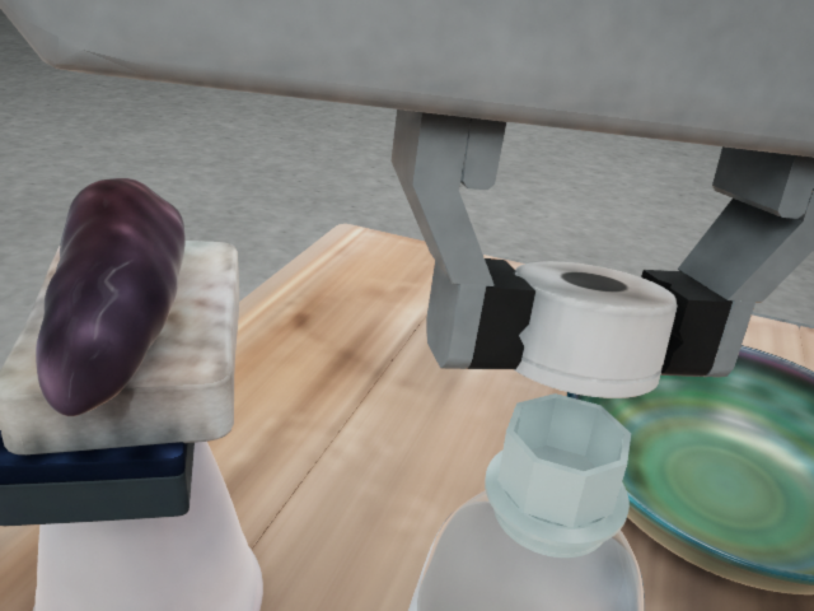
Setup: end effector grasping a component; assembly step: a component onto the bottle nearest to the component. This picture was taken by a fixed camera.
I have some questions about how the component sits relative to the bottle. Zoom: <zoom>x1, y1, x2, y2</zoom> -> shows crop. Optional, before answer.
<zoom>400, 170, 730, 500</zoom>
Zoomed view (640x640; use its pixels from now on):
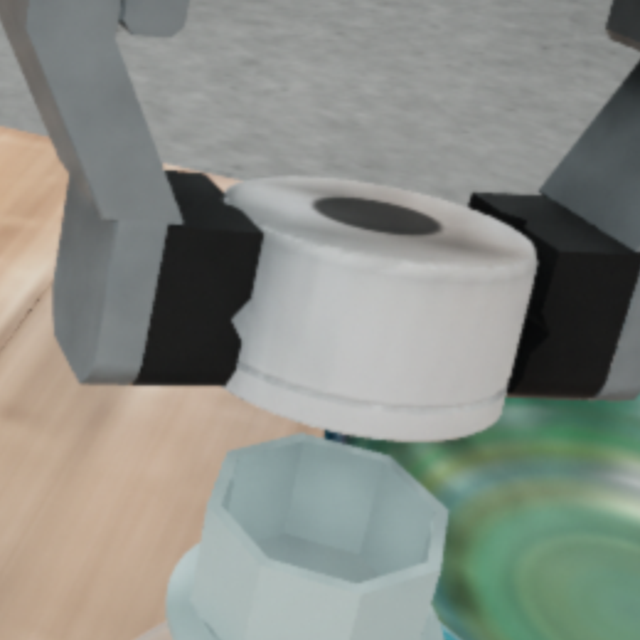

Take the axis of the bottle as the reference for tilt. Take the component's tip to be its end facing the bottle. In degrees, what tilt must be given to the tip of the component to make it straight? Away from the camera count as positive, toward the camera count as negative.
+12°

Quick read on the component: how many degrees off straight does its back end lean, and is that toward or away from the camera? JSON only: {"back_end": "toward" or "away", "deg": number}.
{"back_end": "away", "deg": 12}

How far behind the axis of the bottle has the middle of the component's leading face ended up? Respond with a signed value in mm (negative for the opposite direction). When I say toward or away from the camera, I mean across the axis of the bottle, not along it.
3

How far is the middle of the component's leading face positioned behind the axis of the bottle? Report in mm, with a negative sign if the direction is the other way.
3

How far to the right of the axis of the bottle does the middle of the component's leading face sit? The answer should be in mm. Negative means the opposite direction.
-2

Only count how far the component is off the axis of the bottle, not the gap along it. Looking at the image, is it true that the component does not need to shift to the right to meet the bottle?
No

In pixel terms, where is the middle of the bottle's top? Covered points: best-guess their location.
(329, 507)

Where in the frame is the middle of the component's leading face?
(343, 376)

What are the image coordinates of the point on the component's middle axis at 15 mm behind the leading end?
(371, 238)

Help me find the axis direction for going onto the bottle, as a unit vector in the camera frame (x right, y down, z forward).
[-0.07, 0.87, 0.49]

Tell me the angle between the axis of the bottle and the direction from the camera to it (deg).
53°

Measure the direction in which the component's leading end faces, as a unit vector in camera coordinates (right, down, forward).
[-0.12, 0.95, 0.30]

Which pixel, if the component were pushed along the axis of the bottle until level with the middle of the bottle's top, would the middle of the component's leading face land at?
(318, 488)

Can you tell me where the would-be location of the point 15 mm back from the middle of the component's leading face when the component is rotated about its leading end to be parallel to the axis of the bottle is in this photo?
(371, 249)
